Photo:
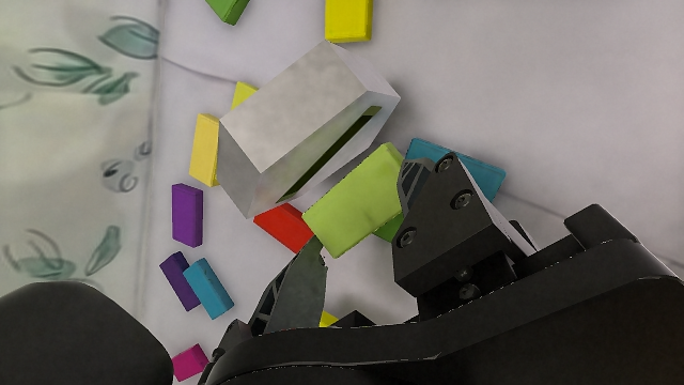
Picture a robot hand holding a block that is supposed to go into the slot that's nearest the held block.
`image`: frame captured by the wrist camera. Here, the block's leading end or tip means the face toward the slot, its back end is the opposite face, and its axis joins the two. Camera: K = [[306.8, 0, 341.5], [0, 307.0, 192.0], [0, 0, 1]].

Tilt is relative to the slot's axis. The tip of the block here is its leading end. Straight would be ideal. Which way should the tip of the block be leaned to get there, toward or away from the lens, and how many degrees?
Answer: Away from the lens, 2°
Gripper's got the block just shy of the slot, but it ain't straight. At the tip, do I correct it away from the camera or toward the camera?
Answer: Away
